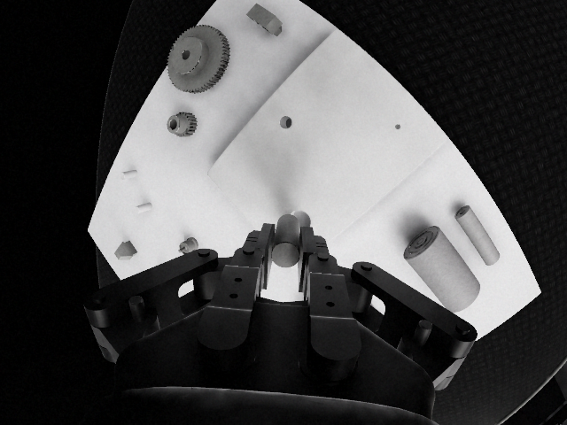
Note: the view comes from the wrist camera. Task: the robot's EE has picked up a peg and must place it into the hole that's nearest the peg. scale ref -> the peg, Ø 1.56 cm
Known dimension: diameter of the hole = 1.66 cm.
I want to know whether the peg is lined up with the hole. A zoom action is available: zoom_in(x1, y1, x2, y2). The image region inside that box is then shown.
zoom_in(230, 160, 350, 280)
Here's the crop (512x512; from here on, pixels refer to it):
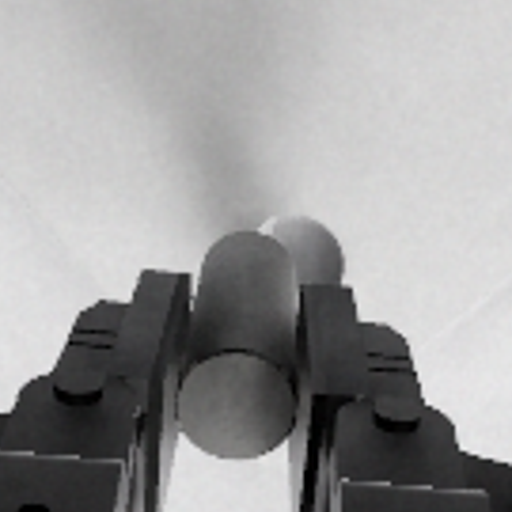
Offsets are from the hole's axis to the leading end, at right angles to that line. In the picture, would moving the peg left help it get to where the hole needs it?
No
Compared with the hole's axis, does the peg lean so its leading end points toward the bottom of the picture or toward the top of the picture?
up
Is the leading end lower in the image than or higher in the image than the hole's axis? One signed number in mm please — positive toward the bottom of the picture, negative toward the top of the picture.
0
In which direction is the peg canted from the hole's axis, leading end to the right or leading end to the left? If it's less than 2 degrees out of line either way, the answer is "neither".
left
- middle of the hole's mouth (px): (295, 262)
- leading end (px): (248, 275)
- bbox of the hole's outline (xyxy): [248, 214, 343, 309]
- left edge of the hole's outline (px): (248, 257)
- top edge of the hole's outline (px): (296, 214)
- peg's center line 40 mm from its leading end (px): (238, 377)
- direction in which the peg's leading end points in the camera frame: [0.05, -0.29, 0.96]
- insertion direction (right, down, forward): [0.33, -0.25, 0.91]
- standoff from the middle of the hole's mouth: 11 mm
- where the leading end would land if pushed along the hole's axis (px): (267, 256)
